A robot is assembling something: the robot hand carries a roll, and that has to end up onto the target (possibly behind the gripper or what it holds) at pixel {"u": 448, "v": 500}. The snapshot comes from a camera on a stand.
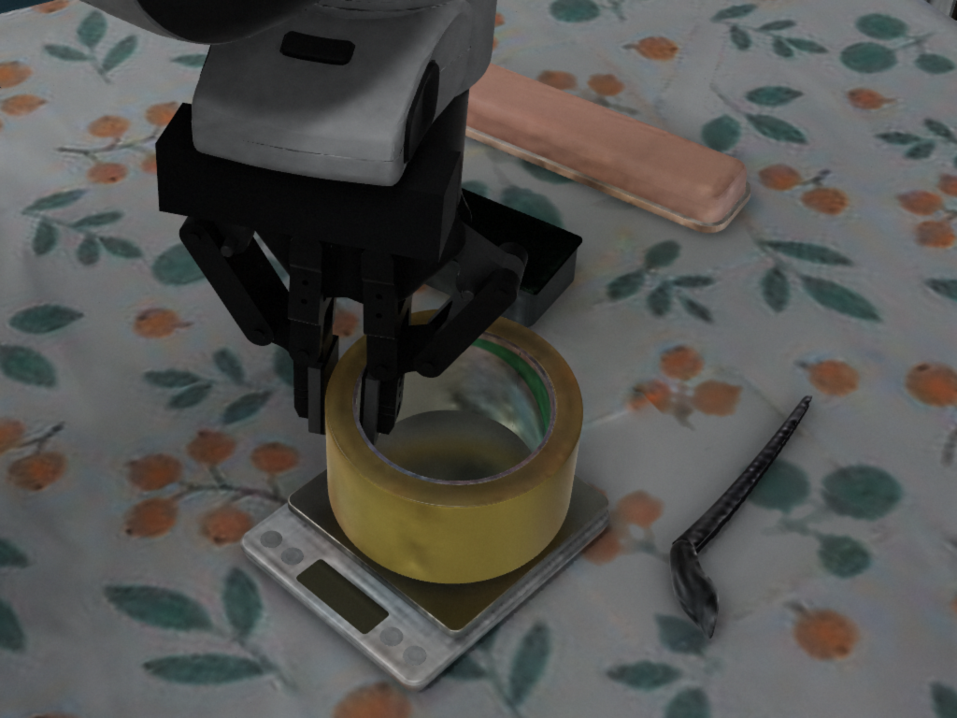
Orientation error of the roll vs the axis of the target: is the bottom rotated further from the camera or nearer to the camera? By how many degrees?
further, 5°
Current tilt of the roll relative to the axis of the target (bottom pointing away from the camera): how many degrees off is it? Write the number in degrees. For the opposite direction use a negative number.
+5
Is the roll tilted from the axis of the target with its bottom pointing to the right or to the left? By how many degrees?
left, 1°
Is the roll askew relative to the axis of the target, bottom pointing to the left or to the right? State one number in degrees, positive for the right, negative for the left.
-1
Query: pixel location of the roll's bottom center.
(449, 481)
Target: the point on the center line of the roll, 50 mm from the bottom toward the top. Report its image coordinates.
(454, 405)
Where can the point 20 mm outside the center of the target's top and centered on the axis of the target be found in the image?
(449, 468)
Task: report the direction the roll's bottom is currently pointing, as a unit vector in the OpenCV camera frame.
[-0.05, 0.66, 0.75]
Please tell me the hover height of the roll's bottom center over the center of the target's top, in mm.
11.3 mm
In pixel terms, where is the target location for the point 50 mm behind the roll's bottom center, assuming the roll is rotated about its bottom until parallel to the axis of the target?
(452, 398)
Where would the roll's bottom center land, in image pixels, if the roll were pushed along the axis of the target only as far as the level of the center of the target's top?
(449, 499)
